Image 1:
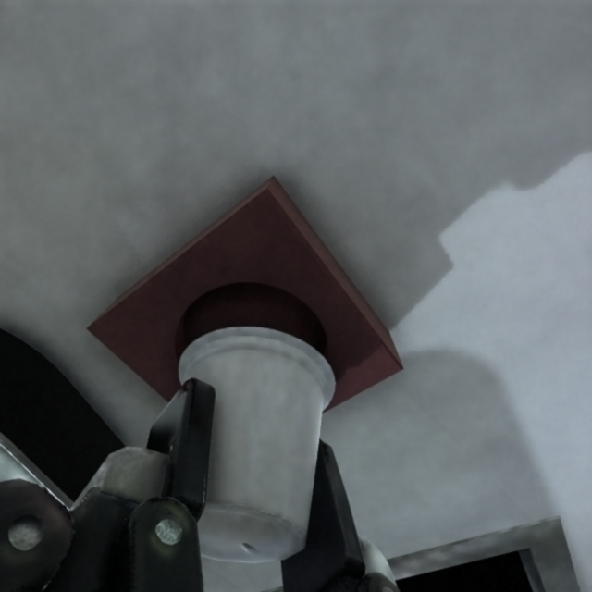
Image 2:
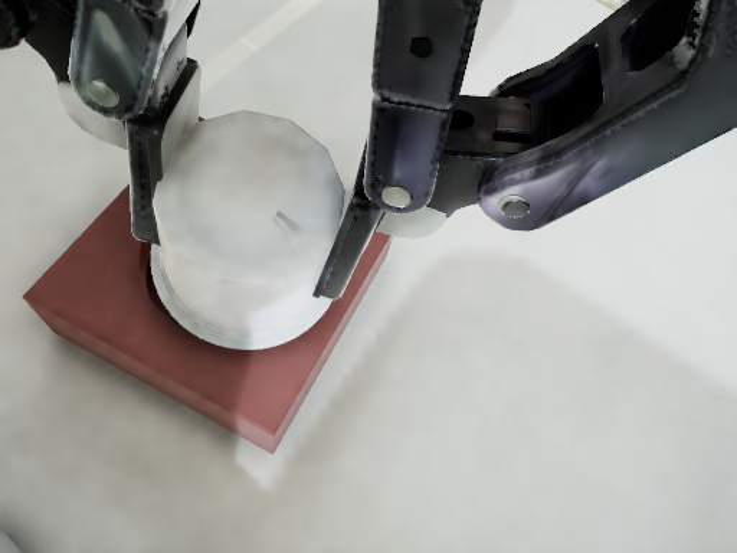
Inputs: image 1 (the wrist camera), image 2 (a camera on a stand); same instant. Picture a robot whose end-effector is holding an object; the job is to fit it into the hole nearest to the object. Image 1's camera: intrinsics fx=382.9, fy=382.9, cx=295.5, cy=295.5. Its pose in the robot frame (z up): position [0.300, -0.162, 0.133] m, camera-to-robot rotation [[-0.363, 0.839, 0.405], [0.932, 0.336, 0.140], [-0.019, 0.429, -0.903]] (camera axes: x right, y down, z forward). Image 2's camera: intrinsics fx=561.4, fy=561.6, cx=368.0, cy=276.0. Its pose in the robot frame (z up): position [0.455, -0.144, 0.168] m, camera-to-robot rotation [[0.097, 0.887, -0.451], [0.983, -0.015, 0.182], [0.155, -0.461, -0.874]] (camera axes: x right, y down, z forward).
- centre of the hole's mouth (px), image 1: [251, 352]
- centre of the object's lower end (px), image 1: [257, 380]
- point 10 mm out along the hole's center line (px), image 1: [247, 370]
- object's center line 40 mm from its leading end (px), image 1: [233, 510]
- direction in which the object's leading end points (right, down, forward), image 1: [0.07, -0.63, 0.77]
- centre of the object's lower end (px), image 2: [249, 257]
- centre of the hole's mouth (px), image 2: [234, 253]
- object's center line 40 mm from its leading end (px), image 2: [252, 204]
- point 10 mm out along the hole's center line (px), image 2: [232, 235]
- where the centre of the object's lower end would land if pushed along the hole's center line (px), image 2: [250, 268]
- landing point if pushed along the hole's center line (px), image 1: [259, 367]

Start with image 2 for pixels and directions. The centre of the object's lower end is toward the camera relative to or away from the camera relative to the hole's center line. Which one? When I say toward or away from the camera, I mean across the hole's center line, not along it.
toward

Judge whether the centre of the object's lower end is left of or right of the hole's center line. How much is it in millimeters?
right, 4.1 mm

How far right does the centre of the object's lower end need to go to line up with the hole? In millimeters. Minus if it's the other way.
-4.1

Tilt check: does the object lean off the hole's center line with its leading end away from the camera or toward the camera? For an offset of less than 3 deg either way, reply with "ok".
away

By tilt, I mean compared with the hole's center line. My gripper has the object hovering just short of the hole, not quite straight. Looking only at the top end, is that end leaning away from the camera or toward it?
Toward the camera.
